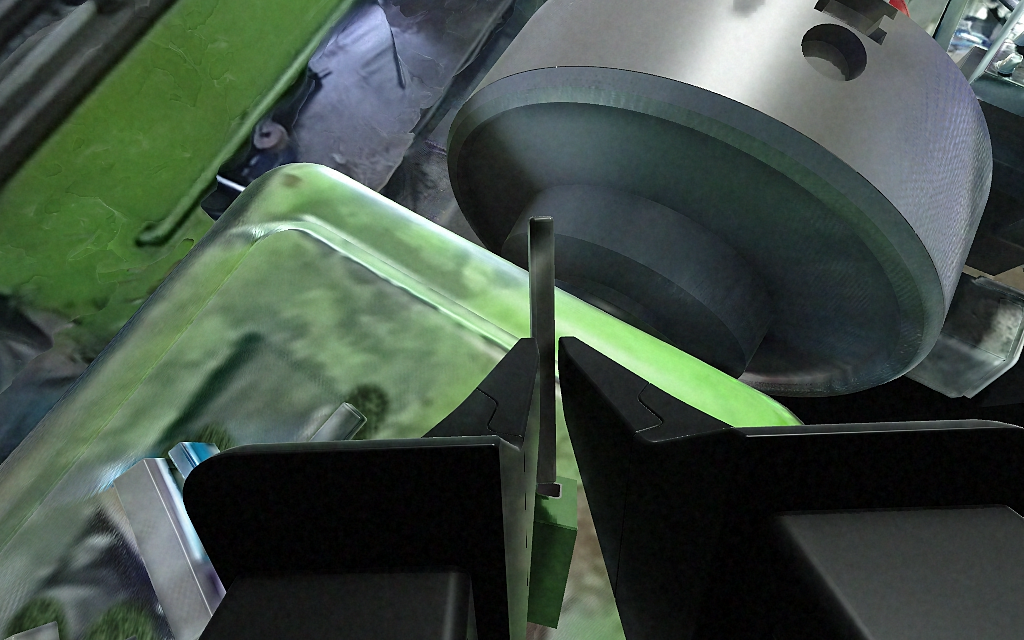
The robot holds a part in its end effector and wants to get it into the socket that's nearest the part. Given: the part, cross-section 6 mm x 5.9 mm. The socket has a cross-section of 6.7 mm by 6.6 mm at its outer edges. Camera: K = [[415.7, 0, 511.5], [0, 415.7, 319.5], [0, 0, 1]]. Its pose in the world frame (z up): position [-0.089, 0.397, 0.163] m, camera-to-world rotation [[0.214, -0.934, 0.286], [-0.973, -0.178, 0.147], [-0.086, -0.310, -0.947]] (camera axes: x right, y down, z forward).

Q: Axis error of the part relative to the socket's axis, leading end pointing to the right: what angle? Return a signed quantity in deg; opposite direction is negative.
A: +10
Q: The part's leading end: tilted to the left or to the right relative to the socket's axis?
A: Right
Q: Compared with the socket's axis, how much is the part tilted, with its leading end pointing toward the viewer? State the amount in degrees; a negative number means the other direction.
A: -2
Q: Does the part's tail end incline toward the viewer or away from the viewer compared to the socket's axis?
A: Toward
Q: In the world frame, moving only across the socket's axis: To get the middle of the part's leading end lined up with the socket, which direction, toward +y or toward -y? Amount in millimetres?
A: 2 mm -y
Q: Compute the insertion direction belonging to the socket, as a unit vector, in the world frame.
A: [-0.86, 0.00, -0.50]
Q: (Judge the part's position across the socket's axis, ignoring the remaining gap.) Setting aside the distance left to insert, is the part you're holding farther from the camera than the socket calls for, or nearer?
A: Nearer
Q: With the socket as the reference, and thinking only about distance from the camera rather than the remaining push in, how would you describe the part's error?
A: Closer to the camera than the target
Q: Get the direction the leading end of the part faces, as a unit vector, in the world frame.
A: [-0.83, -0.17, -0.53]
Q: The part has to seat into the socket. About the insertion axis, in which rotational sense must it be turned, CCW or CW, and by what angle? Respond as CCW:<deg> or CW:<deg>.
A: CW:12
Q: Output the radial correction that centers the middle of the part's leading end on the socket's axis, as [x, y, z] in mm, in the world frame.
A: [1.9, -1.6, -3.3]
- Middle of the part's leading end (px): (545, 478)
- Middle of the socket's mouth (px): (548, 488)
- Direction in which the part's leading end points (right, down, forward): [0.03, 0.97, 0.24]
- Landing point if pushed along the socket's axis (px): (542, 495)
